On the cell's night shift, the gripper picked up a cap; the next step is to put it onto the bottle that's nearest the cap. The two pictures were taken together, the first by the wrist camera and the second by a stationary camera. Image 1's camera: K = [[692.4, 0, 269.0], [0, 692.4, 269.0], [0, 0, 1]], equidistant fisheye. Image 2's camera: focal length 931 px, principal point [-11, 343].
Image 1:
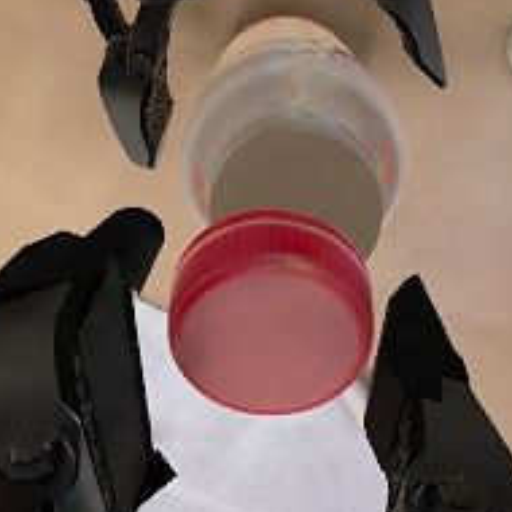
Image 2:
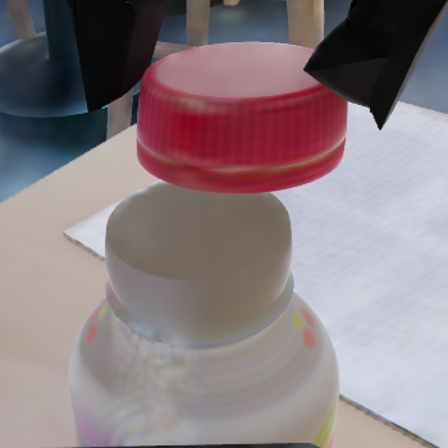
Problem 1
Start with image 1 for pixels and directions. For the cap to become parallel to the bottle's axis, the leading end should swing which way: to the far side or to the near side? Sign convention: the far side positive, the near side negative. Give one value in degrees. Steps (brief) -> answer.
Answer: Leading end at [271, 294]
10 mm back along its center line: [270, 323]
If it were straight, that would be at [271, 316]
The difference has a component of 6.8 px to the far side
At about 4.45 px/mm, that's 6.8 / 4.45 = 1.5 mm
Its tail end leans asin(1.5 / 10) = 9° that way, so its leading end points to the near side
So: 9

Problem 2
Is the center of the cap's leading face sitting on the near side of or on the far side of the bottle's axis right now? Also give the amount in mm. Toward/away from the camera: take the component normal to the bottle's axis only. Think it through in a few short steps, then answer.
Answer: Image 1: leading end at [271, 294], bottle at [296, 216]
Image 2: leading end at [237, 152], bottle at [196, 223]
Let g be the gap along the axis, d the offset away from image 1's camera, and s the offset to the right in image 1
s ≈ -5.7 mm
In image 1 it looks 15.7 mm out along the axis: 0.35 g + 0.94 d + 0.05 s = 15.7
In image 2 it looks 14.2 mm out along the axis: 0.82 g + 0.56 d + 0.13 s = 14.2
Solving: g = 8.9 mm, d = 13.7 mm
So: Far side, 13.7 mm
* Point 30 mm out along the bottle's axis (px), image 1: [301, 276]
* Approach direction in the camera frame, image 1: [0.01, -0.41, 0.91]
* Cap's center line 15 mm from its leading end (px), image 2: [241, 81]
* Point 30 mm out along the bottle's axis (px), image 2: [193, 90]
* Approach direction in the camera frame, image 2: [0.16, 0.74, 0.65]
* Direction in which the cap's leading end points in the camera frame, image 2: [0.09, 0.83, 0.55]
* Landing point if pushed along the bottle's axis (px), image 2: [237, 189]
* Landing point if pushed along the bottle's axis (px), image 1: [271, 276]

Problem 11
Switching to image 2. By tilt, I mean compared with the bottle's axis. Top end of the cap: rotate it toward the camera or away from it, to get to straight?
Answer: Toward

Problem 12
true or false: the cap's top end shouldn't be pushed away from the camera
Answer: true
